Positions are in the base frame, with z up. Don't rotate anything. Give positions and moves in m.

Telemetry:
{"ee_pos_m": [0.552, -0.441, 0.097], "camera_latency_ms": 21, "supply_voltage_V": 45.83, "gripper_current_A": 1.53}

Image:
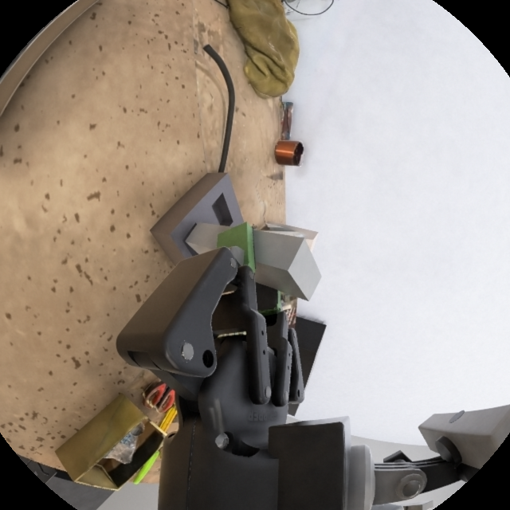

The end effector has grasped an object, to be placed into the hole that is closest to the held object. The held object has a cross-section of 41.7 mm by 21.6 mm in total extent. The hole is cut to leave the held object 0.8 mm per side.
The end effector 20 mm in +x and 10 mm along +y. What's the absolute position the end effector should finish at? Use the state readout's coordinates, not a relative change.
[0.572, -0.431, 0.097]
